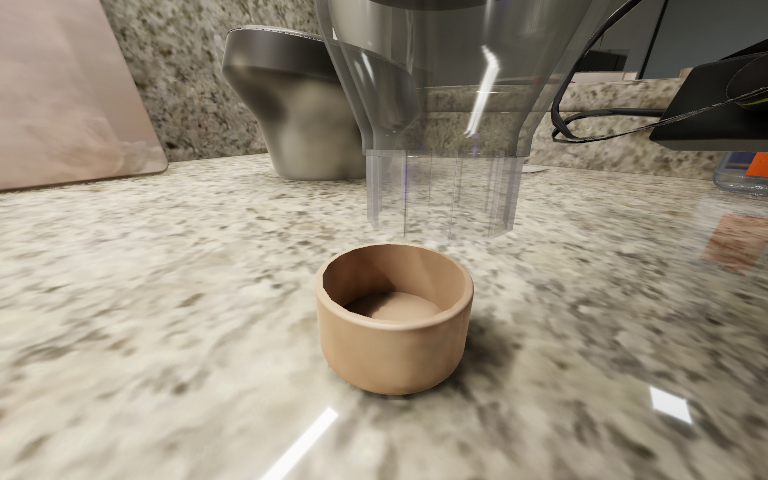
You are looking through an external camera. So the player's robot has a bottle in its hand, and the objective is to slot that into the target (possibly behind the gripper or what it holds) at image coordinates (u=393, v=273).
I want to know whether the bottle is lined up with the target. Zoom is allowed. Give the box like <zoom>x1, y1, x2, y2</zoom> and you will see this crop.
<zoom>190, 0, 620, 430</zoom>
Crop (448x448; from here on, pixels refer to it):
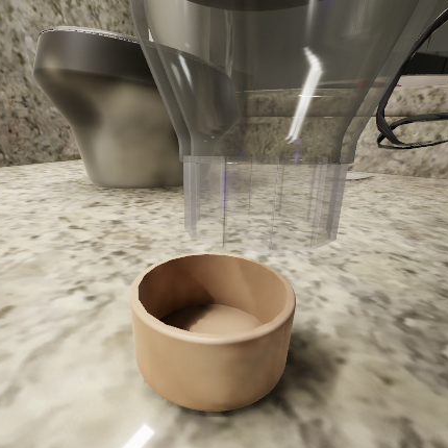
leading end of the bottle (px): x=257, y=228
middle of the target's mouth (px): x=212, y=285
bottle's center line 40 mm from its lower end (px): x=268, y=63
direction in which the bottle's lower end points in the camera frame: [0.00, 0.95, 0.32]
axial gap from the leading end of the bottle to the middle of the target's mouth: 15.8 mm
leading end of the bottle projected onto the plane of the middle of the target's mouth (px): x=252, y=277

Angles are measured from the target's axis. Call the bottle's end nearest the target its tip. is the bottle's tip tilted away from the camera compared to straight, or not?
no

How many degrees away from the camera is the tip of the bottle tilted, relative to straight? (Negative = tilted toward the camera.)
-5.2°

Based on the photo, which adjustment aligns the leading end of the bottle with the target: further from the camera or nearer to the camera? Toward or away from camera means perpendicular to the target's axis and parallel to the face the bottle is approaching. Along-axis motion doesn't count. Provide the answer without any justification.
nearer

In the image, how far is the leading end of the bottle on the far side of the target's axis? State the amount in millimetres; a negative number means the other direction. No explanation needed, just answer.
+6.1

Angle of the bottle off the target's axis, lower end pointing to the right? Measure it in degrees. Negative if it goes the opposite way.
+1.2

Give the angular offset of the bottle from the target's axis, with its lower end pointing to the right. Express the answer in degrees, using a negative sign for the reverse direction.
+1.2
